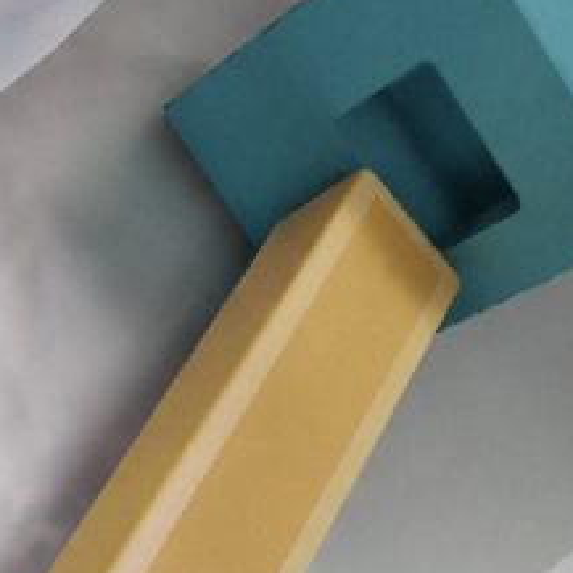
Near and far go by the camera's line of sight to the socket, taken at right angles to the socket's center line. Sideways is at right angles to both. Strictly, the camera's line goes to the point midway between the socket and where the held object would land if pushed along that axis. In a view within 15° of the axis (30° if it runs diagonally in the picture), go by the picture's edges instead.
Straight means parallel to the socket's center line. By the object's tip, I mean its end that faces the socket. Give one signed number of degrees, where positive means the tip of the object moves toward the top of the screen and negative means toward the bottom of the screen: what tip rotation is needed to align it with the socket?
-11

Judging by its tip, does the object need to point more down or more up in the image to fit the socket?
down

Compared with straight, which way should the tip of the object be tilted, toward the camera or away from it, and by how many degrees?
Toward the camera, 6°

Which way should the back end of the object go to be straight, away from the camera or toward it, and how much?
Away from the camera, 6 degrees.

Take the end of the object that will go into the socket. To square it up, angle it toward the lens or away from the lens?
Toward the lens

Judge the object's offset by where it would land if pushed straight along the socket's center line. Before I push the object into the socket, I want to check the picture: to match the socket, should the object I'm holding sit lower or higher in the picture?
higher

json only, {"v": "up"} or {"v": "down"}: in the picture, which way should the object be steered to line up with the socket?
{"v": "up"}

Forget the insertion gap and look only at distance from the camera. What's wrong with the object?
Too far from the camera.

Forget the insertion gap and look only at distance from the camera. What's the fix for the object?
Move it toward the camera.

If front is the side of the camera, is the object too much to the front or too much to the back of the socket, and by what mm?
Too much to the back, 16.9 mm.
